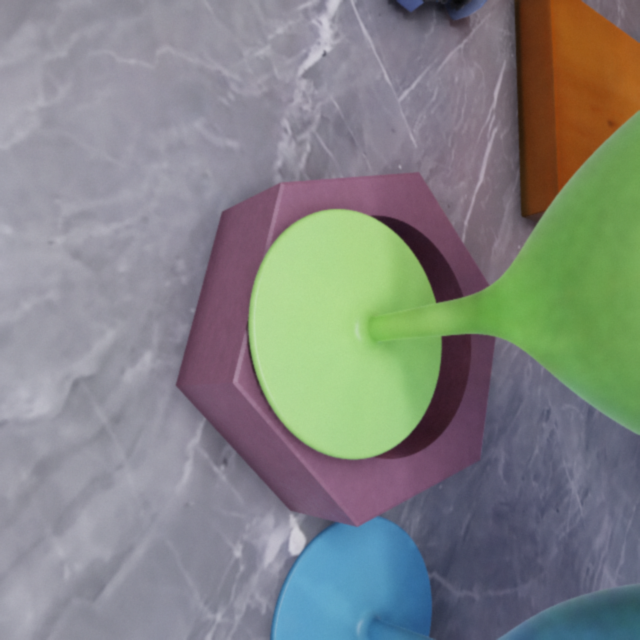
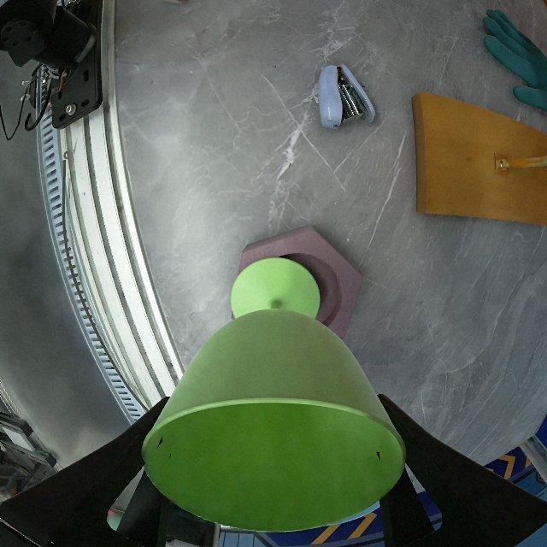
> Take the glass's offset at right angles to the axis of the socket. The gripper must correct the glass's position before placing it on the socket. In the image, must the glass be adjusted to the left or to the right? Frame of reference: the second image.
To the right
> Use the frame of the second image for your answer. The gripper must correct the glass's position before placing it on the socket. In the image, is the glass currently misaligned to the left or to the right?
To the left
